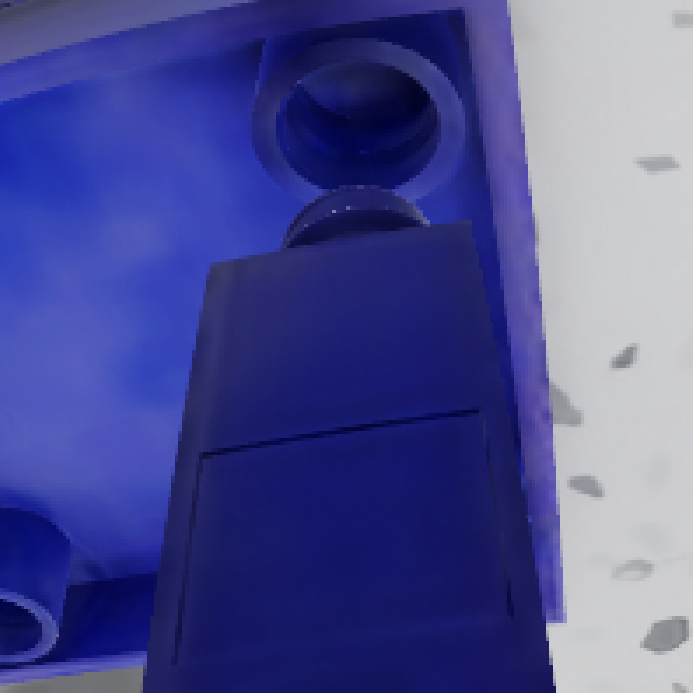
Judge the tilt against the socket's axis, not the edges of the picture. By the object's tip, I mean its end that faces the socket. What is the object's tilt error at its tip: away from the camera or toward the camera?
The tip is off by 7.9° away from the camera.
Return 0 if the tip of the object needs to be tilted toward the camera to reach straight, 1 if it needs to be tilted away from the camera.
0
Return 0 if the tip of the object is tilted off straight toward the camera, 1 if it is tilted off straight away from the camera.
1
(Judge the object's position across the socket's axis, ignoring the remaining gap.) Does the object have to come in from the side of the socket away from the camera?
Yes
